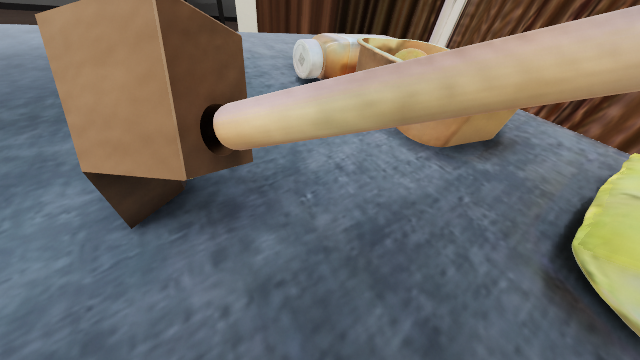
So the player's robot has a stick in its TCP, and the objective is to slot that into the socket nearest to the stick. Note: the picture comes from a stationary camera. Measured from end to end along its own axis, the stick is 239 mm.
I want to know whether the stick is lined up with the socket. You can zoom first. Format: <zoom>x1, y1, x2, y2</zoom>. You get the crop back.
<zoom>160, 30, 360, 230</zoom>
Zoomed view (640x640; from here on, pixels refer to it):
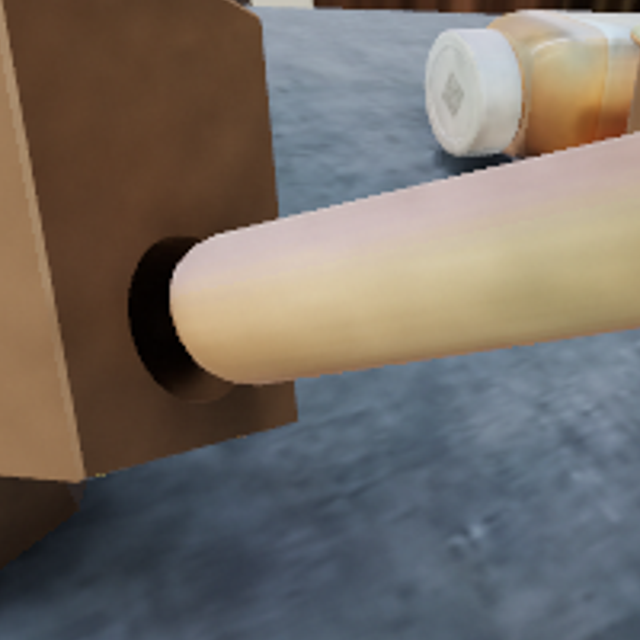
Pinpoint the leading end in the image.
(208, 318)
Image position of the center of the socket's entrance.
(198, 321)
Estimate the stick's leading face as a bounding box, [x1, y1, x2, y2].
[158, 254, 251, 379]
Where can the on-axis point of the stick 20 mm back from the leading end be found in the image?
(374, 286)
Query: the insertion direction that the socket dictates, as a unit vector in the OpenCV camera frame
[-0.95, -0.07, 0.30]
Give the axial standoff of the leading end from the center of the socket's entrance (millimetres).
1
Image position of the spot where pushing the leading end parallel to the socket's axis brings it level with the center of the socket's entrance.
(198, 318)
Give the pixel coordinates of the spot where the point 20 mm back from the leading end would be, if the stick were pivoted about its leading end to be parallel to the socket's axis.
(377, 317)
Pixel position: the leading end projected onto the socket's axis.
(208, 321)
